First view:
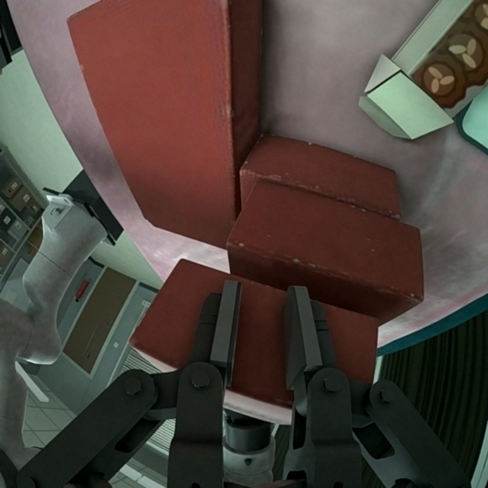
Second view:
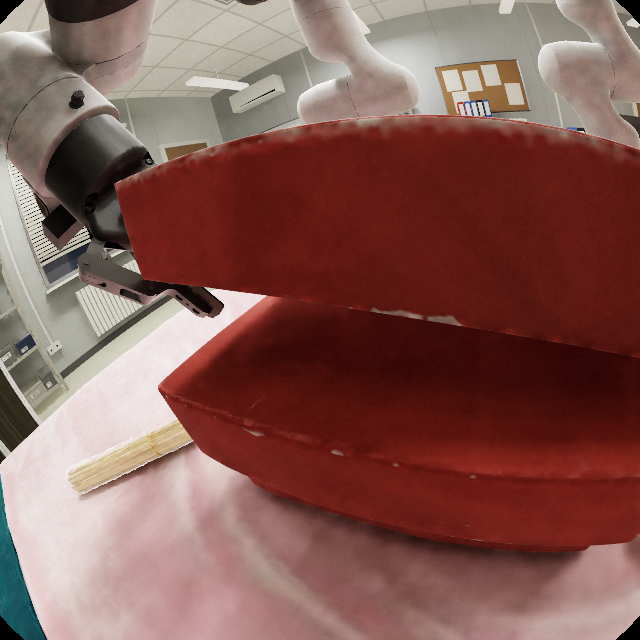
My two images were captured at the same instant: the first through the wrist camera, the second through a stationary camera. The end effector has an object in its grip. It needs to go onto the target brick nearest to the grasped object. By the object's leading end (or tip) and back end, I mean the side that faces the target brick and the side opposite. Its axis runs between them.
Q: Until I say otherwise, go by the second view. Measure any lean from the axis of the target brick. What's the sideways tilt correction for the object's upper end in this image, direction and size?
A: Left, 9°

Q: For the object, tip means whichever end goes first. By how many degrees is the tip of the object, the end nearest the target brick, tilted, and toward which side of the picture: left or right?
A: 9° to the left

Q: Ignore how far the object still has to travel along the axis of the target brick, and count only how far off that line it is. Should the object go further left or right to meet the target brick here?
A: left

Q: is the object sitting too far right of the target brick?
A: yes

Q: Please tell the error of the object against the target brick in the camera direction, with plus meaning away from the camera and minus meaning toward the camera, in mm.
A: +19.9 mm

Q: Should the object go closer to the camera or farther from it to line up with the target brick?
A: Closer

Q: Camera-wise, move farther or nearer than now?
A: Nearer

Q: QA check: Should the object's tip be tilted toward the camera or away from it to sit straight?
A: The tip should be tilted 4° toward the camera.
